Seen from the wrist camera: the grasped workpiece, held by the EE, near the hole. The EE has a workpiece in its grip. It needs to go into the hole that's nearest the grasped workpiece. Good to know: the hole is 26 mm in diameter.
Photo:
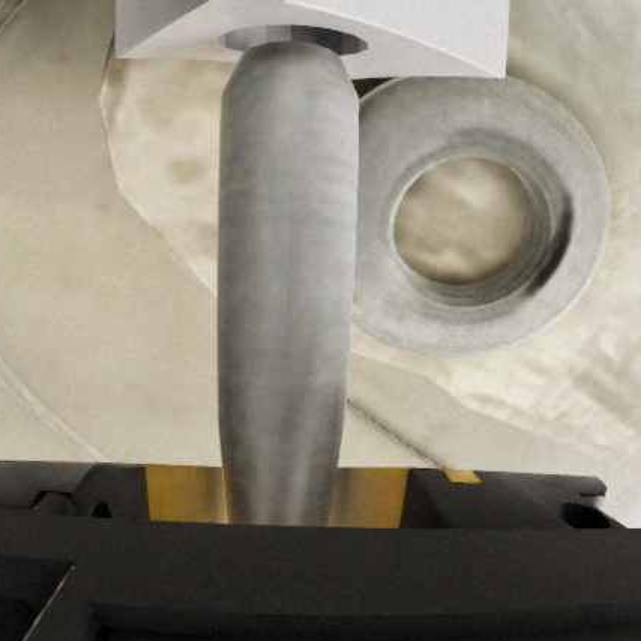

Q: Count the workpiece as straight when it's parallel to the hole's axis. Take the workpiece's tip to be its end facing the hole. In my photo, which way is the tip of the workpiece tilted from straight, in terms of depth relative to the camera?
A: Away from the camera
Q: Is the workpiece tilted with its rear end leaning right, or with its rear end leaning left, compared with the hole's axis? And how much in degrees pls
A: right, 1 degree
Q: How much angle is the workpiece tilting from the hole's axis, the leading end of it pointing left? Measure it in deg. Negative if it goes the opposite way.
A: 1
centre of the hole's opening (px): (292, 42)
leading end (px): (290, 61)
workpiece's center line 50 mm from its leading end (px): (284, 325)
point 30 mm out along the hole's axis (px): (287, 194)
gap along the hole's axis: 3.9 mm
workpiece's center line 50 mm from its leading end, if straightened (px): (281, 311)
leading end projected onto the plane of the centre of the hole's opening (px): (291, 42)
